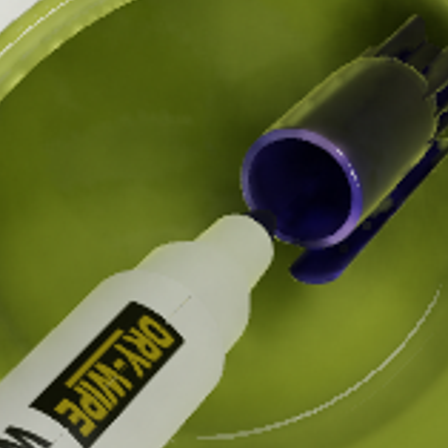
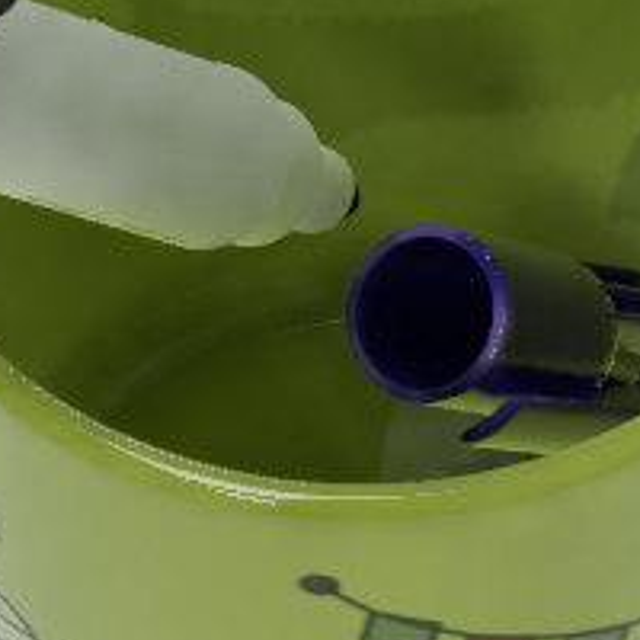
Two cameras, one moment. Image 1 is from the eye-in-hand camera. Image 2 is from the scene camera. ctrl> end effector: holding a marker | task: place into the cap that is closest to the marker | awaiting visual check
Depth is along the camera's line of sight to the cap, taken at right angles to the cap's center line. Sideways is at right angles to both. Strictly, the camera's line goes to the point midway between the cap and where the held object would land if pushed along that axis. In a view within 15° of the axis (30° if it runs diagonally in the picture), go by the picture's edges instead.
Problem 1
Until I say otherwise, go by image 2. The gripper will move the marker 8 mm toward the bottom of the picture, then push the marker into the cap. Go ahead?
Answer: Not yet. Tilt the marker's rear end 2 degrees toward the bottom of the picture and 2 degrees further from the camera, pivoting on its leading end. Then make that move, and guide it straight in.
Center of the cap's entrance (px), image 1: (299, 189)
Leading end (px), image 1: (269, 215)
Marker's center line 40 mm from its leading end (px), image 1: (99, 397)
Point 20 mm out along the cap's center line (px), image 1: (220, 265)
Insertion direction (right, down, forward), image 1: [0.59, -0.48, 0.65]
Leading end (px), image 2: (351, 201)
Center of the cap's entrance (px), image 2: (424, 312)
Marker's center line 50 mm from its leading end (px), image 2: (88, 119)
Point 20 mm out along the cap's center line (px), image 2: (319, 292)
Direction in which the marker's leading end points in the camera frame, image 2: [0.40, 0.14, 0.91]
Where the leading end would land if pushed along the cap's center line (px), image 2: (446, 222)
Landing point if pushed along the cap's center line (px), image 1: (339, 148)
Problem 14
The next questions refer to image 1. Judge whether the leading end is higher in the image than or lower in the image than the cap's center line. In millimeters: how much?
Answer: 0 mm
